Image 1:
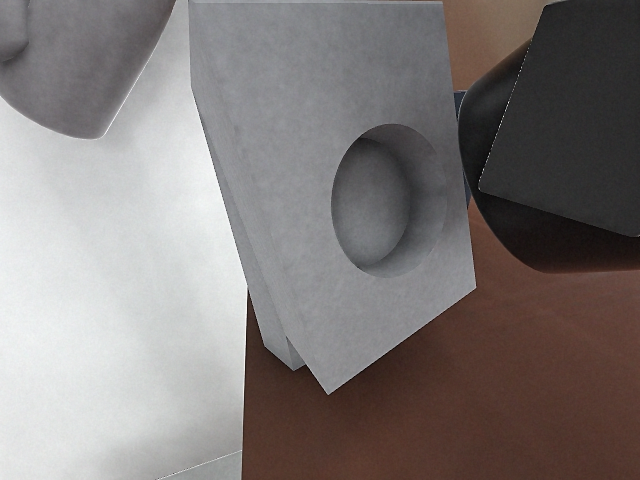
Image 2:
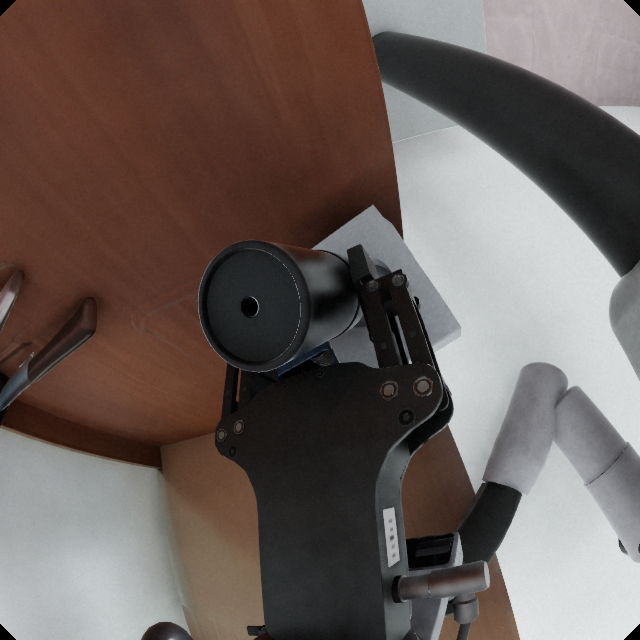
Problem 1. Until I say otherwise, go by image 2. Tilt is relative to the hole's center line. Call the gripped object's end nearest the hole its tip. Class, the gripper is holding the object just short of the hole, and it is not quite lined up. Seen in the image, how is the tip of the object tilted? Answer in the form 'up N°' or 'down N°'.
up 18°
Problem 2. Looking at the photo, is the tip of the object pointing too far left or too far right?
It's pointing too far left.
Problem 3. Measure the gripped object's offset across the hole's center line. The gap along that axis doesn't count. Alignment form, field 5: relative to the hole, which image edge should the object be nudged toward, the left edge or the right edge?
Right edge
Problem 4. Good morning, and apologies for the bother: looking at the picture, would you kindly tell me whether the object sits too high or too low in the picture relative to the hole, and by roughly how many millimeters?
Too low, by 8.4 mm
